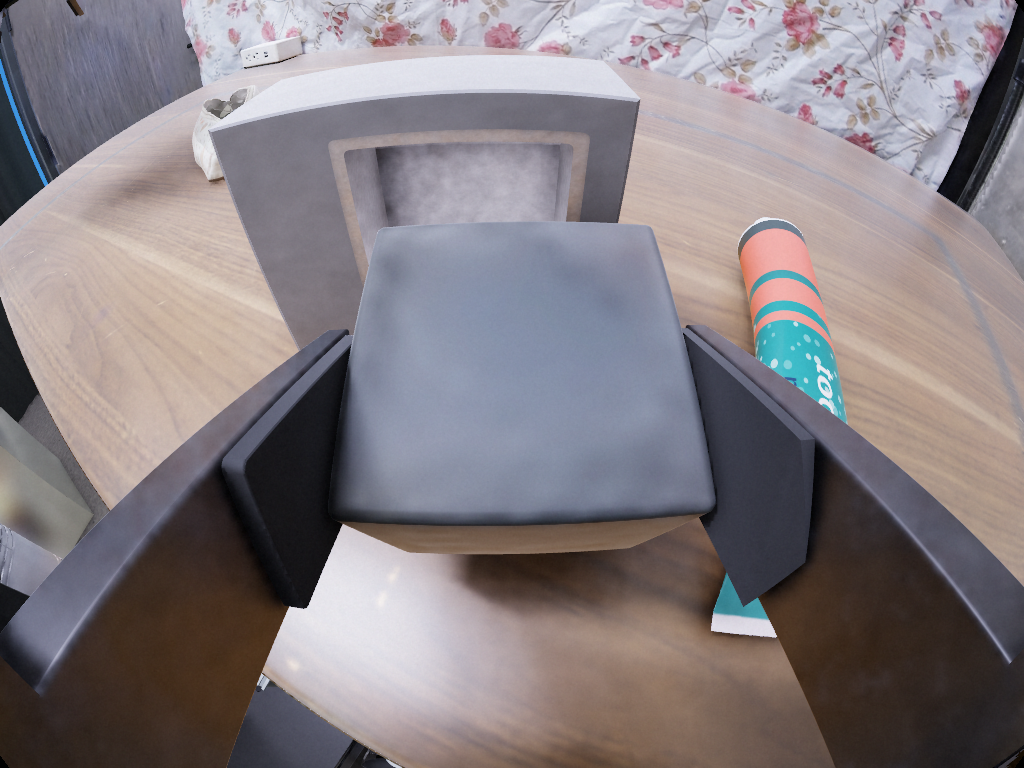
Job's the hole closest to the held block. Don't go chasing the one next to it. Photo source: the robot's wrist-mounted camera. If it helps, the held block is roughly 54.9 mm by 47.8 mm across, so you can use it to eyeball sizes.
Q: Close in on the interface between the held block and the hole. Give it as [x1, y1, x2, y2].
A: [270, 50, 840, 620]
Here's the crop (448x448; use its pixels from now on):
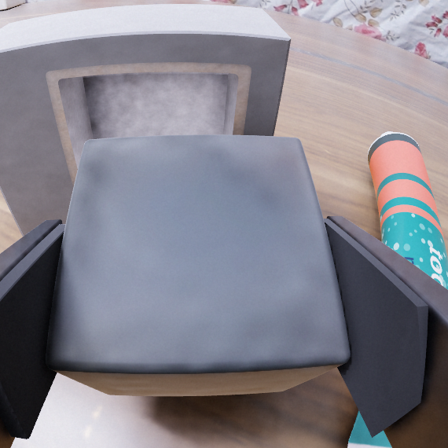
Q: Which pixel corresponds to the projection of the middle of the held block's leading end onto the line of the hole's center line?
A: x=142, y=182
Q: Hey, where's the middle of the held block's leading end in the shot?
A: x=192, y=192
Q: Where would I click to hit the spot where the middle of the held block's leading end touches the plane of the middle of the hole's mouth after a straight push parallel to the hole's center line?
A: x=192, y=148
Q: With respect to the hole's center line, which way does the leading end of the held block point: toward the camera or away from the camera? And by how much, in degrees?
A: Toward, 10°
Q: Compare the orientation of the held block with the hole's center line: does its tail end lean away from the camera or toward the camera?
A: Away
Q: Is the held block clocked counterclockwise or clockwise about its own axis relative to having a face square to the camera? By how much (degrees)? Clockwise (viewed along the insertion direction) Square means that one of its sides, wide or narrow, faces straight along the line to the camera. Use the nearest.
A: Clockwise, 1°
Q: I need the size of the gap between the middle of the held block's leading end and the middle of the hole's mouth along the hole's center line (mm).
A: 23.8 mm
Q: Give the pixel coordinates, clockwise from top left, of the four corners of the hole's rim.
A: x=57, y=79, x=239, y=73, x=225, y=193, x=83, y=193
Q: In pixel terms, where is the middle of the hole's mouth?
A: x=149, y=138
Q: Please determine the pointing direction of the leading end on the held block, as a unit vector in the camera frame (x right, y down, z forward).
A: [-0.02, -0.89, 0.46]
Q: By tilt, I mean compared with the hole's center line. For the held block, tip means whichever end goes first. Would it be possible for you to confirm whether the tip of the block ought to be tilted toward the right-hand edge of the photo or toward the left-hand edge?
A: It ought to be tilted toward the right-hand edge.
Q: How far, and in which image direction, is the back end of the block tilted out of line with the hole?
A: 2° to the right
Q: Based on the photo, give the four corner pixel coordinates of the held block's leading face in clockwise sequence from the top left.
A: x=83, y=137, x=301, y=135, x=267, y=233, x=116, y=236
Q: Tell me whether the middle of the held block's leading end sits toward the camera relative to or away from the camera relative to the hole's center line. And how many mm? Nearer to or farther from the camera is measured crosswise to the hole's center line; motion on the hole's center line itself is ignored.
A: Away, 2.8 mm
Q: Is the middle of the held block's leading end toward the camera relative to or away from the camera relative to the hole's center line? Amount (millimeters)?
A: Away, 2.8 mm
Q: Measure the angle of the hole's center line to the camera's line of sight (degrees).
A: 33°
